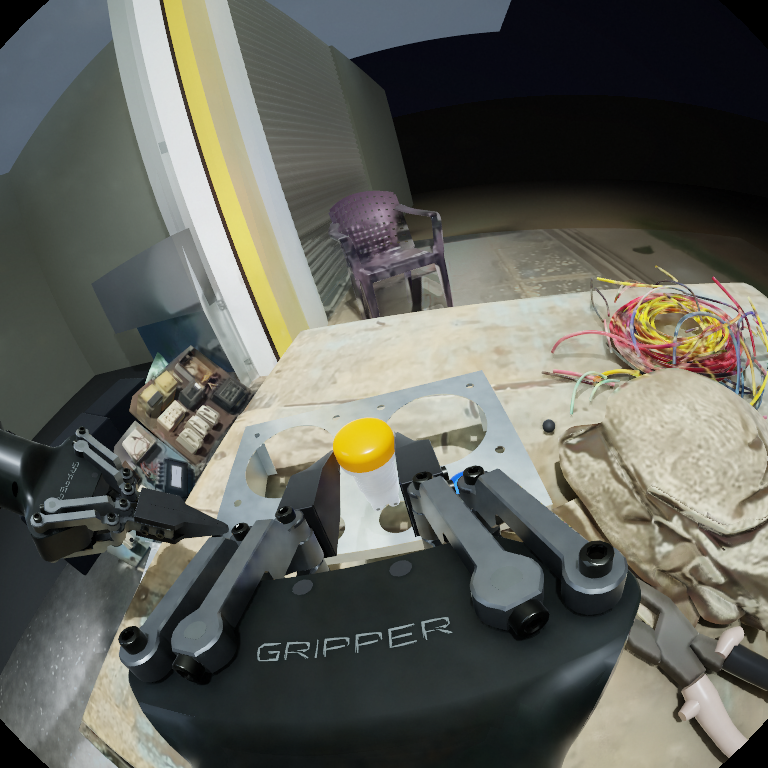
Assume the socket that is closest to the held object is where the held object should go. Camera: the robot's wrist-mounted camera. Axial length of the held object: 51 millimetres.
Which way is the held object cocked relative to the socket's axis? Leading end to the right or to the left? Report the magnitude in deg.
left, 0.6°
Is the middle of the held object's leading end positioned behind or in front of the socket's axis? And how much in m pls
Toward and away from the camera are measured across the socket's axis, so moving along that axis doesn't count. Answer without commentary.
behind, 0.0024 m
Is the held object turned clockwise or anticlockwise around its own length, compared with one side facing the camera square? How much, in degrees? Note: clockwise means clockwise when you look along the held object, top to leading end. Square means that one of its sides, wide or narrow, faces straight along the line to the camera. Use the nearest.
clockwise, 4.0°
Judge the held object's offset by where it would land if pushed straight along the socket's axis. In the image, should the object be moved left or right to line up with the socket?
Right
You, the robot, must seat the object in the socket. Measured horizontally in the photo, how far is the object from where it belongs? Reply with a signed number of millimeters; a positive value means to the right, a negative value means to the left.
-3.0 mm
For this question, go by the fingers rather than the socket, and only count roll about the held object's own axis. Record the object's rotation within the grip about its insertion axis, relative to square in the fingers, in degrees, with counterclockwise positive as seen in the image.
+4.1°
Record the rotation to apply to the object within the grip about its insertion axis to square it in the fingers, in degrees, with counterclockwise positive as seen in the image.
-4.1°
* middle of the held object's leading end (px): [385, 501]
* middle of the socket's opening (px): [397, 516]
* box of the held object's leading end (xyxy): [371, 489, 400, 513]
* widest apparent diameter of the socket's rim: 39 px
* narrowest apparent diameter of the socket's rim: 31 px
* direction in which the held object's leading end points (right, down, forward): [0.22, 0.79, 0.57]
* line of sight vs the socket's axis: 35.3°
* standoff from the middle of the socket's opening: 0.0136 m
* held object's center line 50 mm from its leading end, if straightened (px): [358, 433]
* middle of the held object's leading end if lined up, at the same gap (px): [392, 502]
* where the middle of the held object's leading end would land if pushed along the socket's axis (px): [391, 515]
